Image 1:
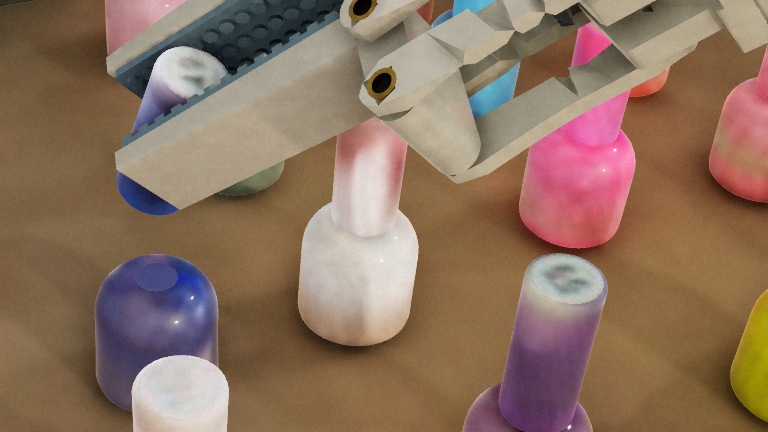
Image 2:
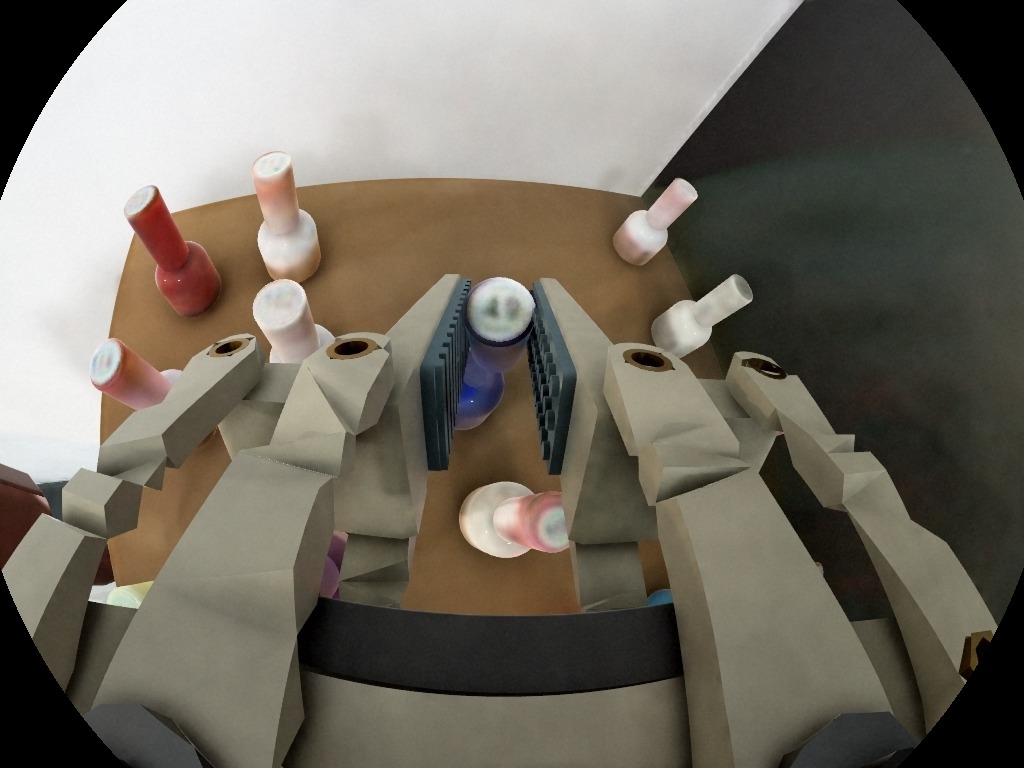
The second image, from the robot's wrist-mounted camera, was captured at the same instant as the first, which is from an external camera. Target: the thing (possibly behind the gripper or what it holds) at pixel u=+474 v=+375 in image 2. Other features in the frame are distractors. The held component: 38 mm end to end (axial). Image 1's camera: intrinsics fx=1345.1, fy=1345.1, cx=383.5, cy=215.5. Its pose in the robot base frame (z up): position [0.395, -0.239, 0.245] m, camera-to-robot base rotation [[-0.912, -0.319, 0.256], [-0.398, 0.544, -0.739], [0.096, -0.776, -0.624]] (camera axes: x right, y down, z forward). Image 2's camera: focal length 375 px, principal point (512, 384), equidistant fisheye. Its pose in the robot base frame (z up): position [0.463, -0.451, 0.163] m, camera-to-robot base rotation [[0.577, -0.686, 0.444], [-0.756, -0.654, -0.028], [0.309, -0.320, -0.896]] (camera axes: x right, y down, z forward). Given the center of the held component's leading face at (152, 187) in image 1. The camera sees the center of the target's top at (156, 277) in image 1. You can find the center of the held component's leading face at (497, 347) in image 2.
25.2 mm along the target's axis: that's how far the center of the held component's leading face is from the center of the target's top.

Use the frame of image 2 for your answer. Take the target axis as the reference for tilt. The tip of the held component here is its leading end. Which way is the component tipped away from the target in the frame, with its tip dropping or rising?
rising

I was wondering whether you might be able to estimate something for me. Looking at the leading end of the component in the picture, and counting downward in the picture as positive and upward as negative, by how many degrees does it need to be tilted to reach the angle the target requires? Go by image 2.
+12.2°

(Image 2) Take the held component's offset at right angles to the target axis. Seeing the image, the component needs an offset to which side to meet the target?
The left
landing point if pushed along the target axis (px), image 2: (478, 374)
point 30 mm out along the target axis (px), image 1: (155, 174)

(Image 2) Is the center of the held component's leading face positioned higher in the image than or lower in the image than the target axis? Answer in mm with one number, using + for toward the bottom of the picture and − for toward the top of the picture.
-0.4
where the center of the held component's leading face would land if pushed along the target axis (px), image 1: (153, 272)
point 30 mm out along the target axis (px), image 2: (496, 341)

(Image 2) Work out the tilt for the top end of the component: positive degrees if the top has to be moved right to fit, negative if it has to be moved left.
+14.6°

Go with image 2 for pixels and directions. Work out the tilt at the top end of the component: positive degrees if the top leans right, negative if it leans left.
-14.6°
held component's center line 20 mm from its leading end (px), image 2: (498, 331)
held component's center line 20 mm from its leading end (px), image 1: (174, 130)
